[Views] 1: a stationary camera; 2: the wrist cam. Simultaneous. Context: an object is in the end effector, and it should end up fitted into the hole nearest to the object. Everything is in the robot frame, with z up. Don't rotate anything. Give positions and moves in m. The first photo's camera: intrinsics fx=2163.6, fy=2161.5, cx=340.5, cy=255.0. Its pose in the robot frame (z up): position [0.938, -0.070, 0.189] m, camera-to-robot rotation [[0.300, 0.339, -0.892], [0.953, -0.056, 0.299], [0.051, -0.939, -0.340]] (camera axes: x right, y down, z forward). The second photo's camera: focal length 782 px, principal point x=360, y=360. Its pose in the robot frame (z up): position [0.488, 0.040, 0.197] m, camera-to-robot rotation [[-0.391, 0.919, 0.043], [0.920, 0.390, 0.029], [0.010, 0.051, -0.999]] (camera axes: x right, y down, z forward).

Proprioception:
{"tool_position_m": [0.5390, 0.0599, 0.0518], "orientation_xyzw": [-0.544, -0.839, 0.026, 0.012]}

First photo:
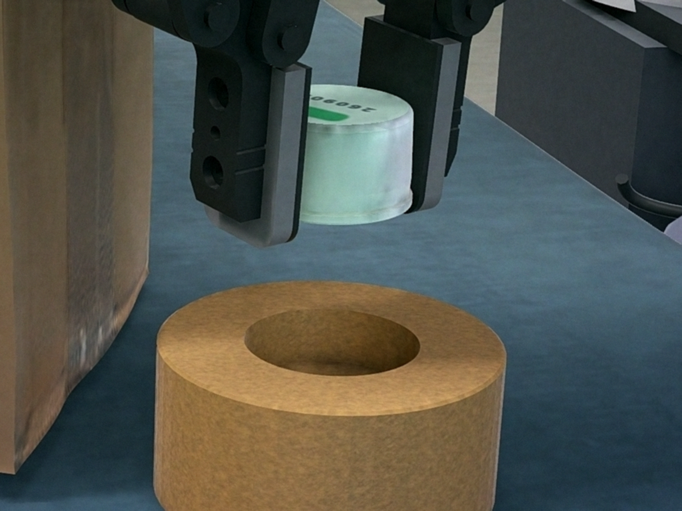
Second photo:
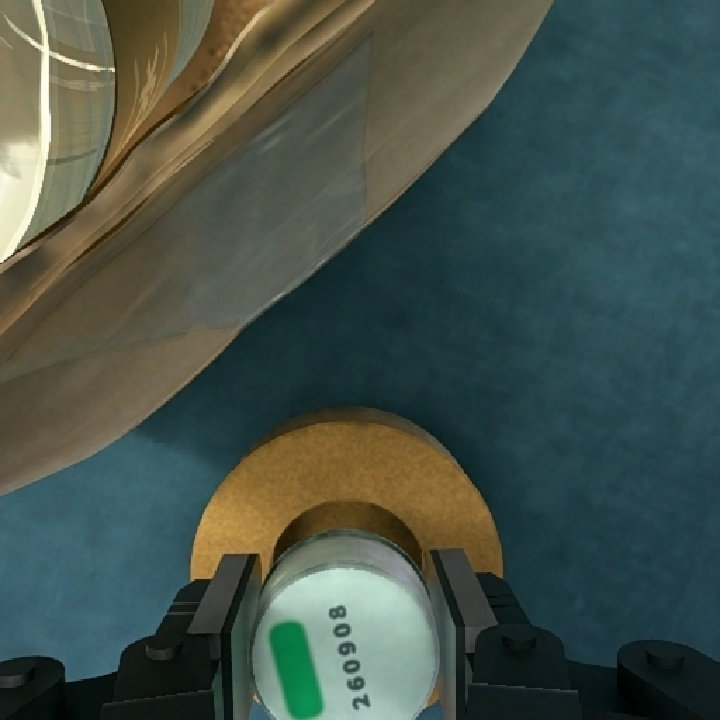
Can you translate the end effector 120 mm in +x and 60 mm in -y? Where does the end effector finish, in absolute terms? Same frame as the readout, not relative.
[0.6590, -0.0001, 0.0518]
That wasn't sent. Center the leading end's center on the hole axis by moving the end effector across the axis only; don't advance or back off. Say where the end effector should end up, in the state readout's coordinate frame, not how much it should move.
[0.5415, 0.0613, 0.0518]
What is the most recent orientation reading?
[-0.544, -0.839, 0.026, 0.012]
